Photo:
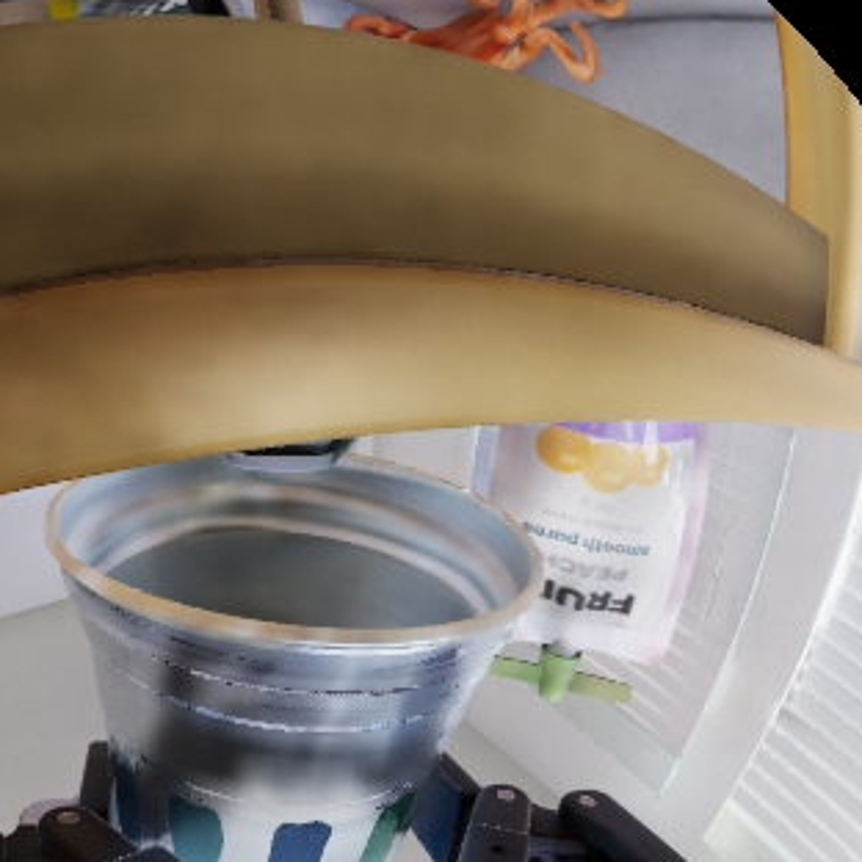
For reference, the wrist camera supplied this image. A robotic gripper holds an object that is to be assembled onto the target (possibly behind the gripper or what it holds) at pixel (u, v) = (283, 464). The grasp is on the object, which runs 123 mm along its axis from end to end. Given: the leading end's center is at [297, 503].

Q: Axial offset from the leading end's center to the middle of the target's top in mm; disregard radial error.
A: 7.2 mm
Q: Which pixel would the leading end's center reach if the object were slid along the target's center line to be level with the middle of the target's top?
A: [297, 467]
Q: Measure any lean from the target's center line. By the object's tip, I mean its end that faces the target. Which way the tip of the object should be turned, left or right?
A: It should be turned to the left.
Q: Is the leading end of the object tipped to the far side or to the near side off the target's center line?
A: Far side
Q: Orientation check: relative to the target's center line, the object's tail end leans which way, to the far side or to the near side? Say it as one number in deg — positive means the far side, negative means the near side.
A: -2
